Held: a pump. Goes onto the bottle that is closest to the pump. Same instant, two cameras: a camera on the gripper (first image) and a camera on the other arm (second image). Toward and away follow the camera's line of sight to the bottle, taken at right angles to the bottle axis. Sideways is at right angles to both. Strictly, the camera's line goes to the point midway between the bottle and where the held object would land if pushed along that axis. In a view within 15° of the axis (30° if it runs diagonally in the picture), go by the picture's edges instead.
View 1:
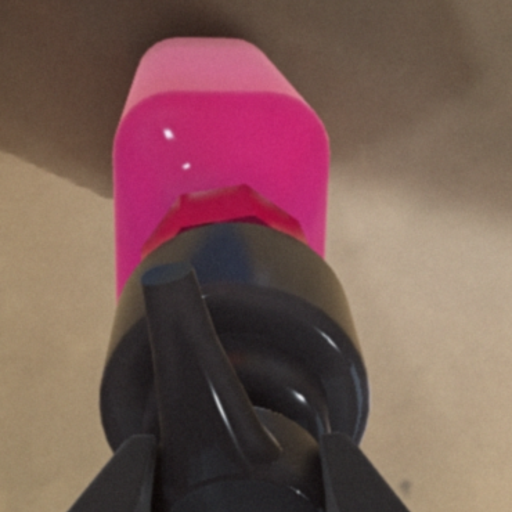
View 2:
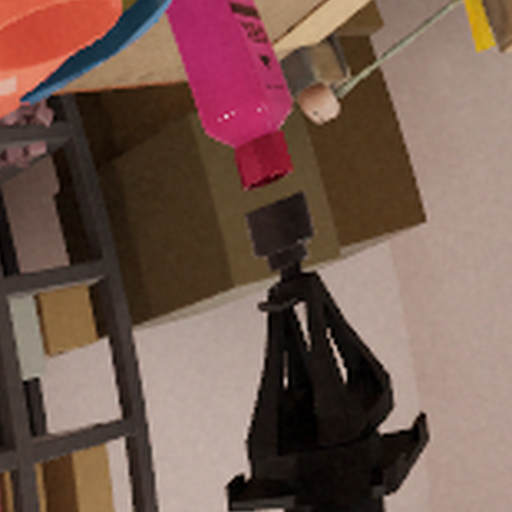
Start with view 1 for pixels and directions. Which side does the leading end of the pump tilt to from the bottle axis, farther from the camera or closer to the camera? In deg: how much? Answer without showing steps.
closer, 4°
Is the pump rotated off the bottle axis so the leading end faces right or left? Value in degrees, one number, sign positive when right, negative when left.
3
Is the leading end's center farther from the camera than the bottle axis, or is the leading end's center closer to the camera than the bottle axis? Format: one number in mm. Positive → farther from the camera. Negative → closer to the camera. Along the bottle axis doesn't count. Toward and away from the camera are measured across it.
0
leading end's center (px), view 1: [233, 333]
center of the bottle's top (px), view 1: [232, 303]
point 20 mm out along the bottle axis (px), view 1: [240, 354]
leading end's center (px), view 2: [274, 202]
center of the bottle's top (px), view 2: [268, 180]
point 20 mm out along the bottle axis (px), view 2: [279, 220]
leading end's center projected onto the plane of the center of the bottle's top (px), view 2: [268, 180]
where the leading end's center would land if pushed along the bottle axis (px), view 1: [228, 305]
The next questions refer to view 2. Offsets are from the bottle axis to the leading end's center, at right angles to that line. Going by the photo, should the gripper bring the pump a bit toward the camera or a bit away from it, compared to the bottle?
A bit toward the camera, 1 mm.
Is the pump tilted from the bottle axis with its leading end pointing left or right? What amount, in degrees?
0°
